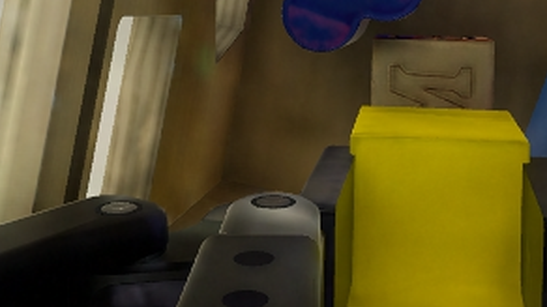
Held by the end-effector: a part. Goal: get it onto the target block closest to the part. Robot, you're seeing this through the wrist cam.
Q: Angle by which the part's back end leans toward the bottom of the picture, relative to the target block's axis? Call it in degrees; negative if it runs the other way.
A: 4
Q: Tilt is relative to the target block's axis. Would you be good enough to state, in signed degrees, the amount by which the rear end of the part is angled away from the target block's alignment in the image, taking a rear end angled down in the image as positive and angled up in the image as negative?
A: +4°
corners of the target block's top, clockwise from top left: (372, 36), (495, 39), (492, 166), (369, 161)
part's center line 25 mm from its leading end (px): (435, 218)
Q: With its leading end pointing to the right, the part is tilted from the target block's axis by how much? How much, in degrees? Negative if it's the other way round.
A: 0
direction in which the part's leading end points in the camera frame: [0.10, -0.04, 0.99]
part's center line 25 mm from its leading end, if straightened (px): (436, 209)
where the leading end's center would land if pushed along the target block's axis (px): (429, 153)
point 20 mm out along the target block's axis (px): (434, 110)
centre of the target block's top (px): (432, 100)
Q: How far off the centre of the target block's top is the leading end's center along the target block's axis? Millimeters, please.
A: Unclear from nearly end-on: roughly 24 to 46 mm. A side view would help.
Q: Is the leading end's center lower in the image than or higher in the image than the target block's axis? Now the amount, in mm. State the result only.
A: lower, 12.8 mm
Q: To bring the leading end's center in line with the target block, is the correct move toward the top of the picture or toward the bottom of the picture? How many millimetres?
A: up, 12.8 mm
